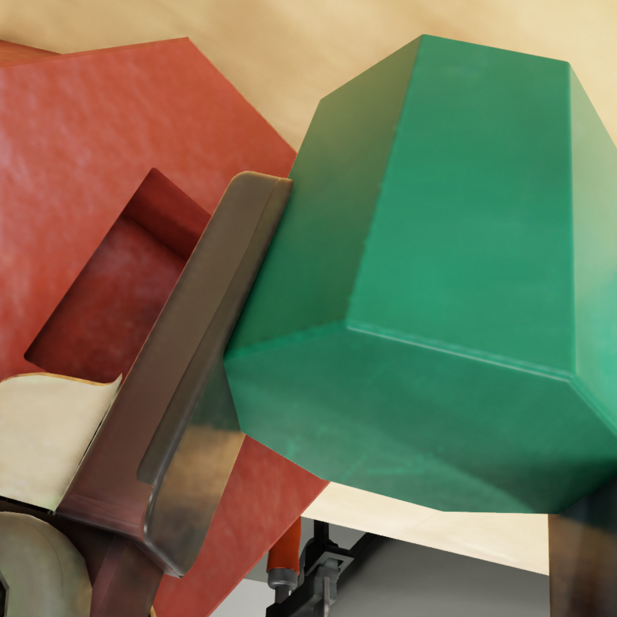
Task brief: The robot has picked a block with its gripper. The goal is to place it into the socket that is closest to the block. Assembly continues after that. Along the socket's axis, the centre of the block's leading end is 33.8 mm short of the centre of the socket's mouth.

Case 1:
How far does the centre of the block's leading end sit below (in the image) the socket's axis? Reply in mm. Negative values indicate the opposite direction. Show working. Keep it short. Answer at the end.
Leading end at (317, 320), socket at (186, 316)
Gap along the axis ≈ 33.8 mm
Pushed straight in, it lands at (186, 336)
Its miss has a component of 19.5 px toward the bottom of the picture
Scale that way ≈ 5.6 px/mm
Offset = 19.5 / 5.6 = 3.5 mm
So: 3.5
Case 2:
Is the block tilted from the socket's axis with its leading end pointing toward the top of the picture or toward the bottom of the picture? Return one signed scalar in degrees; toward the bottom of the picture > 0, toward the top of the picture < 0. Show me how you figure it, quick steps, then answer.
Leading end at (317, 320)
30 mm back along its center line: (531, 260)
If it were straight, that would be at (529, 294)
The difference has a component of 33.3 px toward the top of the picture
At about 10.13 px/mm, that's 33.3 / 10.13 = 3.3 mm
Its back end leans asin(3.3 / 30) = 6° that way, so its leading end points toward the bottom of the picture
So: 6
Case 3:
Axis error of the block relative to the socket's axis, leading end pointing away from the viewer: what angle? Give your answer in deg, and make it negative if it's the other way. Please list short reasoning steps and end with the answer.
If it were straight, the block would be seen about 44° from end-on
It's seen about 48° from end-on
Its back end leans 48 - 44 = 4° away from the viewer, so its leading end points toward the viewer
So: -4
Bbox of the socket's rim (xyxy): [21, 165, 296, 464]
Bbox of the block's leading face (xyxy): [216, 180, 382, 484]
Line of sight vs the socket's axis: 31°
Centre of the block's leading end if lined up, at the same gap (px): (315, 294)
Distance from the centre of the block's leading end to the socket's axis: 3.5 mm
